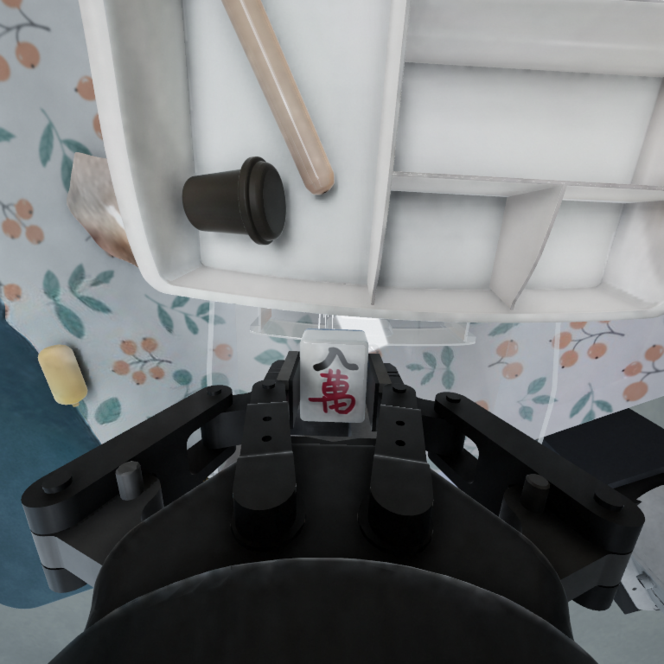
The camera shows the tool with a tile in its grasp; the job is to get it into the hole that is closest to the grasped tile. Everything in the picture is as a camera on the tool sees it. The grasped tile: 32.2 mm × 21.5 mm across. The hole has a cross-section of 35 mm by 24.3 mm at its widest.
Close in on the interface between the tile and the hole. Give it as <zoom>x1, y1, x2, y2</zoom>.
<zoom>240, 330, 400, 490</zoom>
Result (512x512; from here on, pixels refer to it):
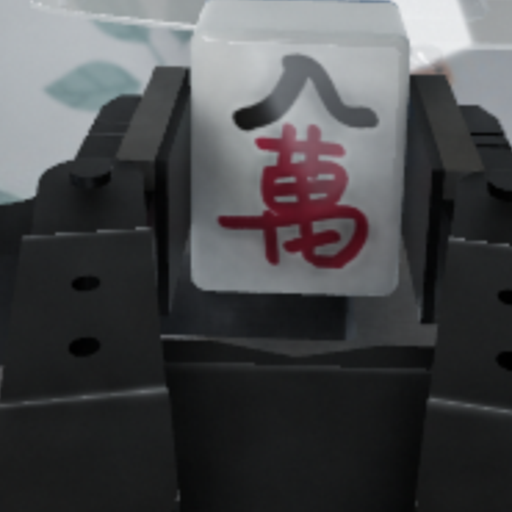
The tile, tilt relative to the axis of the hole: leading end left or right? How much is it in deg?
1° right
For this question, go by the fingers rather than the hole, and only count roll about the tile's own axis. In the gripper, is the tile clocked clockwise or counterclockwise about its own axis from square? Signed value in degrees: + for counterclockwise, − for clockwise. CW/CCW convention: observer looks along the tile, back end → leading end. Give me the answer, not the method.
0
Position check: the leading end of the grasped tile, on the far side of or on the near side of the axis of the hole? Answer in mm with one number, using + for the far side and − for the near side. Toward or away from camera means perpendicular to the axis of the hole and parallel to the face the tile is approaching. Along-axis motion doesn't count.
-1.9
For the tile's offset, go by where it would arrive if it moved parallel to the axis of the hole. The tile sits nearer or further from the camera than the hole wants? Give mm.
Nearer, 1.9 mm.
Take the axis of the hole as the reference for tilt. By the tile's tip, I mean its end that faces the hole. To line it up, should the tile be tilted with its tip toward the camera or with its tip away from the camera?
Tilt it 2° with its tip away from the camera.
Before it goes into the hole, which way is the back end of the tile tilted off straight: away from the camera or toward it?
The back end is tilted 2° away from the camera.
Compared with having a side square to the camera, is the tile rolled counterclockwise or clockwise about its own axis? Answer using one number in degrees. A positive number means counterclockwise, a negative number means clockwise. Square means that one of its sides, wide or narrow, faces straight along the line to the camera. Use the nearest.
0
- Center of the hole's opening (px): [250, 293]
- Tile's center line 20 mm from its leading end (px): [298, 150]
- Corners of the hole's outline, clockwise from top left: [156, 252], [349, 258], [357, 341], [136, 334]
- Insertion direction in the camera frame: [-0.04, 0.95, 0.30]
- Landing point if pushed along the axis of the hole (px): [293, 301]
